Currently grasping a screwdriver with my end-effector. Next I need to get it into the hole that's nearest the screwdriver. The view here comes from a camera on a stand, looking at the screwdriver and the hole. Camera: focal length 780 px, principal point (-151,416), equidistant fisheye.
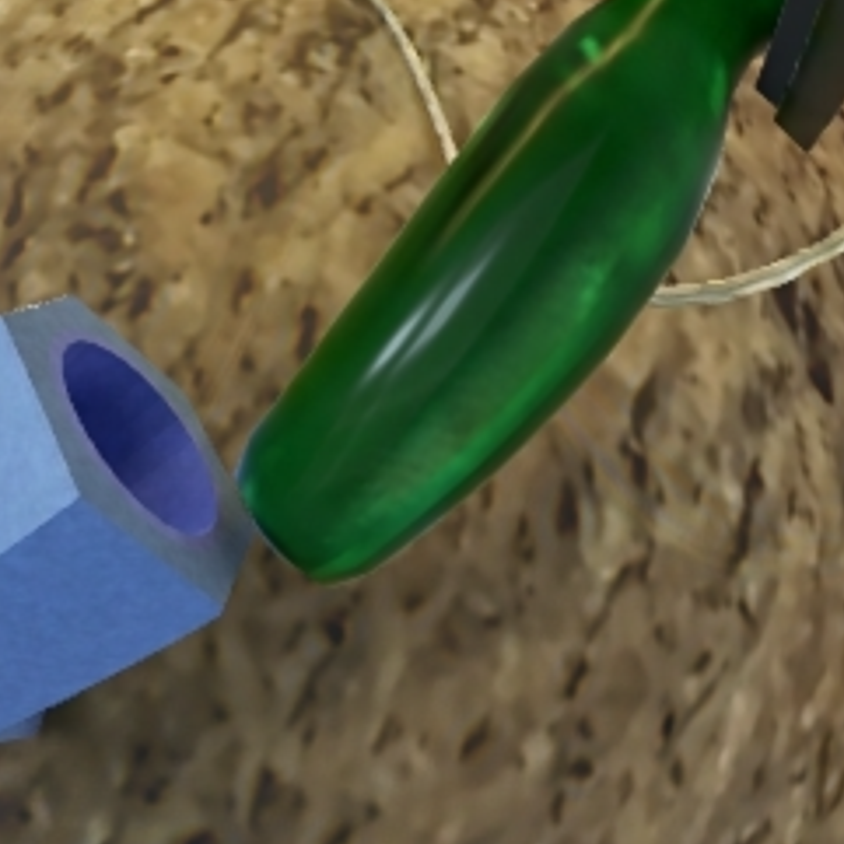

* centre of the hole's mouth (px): (144,433)
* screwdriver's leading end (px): (276,537)
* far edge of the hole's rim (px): (180,420)
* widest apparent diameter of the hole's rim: 235 px
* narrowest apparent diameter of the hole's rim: 86 px
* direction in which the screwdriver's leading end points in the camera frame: [-0.51, 0.70, 0.50]
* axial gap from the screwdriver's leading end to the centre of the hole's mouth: 4.7 mm
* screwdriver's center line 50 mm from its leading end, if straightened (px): (660,227)
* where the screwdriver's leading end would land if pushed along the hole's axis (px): (240,560)
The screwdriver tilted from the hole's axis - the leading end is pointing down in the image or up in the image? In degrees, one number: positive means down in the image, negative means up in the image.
+9
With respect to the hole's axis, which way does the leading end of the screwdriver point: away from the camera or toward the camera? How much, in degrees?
toward, 3°
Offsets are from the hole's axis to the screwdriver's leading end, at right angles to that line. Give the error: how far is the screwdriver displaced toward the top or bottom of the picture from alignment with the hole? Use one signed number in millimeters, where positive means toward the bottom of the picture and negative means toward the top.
+16.7 mm
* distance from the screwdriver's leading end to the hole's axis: 17.0 mm
